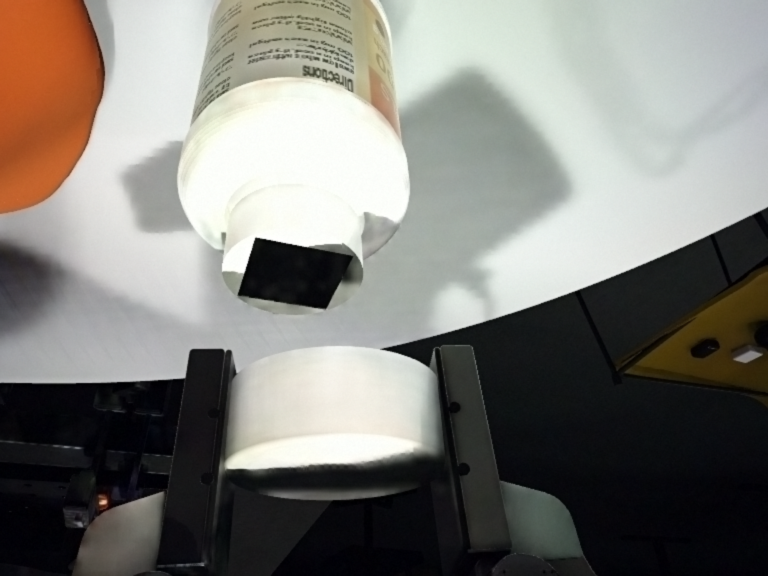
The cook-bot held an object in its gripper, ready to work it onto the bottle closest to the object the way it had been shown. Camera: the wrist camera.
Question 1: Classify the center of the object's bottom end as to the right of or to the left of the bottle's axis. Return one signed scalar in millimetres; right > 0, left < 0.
+8.9

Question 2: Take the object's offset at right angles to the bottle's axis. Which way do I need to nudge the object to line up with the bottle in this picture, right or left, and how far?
Left, 8.9 mm

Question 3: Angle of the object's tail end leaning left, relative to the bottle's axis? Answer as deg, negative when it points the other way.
+1

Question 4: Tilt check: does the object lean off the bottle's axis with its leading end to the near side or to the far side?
near side

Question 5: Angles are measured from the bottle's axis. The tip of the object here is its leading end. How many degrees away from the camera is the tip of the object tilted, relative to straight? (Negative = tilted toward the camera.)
-4°

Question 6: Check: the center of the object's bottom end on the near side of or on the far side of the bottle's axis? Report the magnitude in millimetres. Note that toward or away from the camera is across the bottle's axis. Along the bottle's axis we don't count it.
near side, 2.1 mm

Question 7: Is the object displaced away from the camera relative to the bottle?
No
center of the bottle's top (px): (293, 275)
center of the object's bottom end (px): (336, 392)
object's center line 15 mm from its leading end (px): (336, 472)
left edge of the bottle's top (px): (221, 274)
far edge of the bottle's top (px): (295, 315)
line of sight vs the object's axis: 68°
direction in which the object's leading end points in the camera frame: [-0.04, -0.84, 0.53]
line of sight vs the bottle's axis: 52°
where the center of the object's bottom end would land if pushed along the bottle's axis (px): (334, 270)
